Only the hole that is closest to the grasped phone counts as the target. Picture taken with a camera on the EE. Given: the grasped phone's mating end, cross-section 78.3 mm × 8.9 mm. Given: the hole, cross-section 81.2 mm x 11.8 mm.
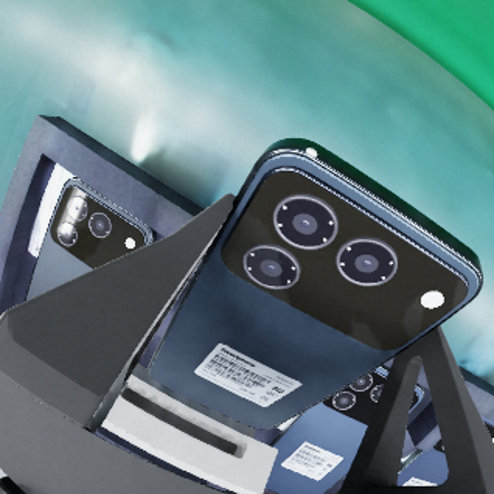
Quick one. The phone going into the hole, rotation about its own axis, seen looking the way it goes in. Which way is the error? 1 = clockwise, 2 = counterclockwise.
2
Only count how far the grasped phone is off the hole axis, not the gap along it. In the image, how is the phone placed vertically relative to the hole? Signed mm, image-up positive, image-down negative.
+13 mm
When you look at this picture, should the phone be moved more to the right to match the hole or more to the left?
left
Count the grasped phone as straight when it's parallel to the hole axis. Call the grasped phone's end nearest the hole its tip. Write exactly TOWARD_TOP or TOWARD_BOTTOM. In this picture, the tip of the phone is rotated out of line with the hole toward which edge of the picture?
TOWARD_BOTTOM
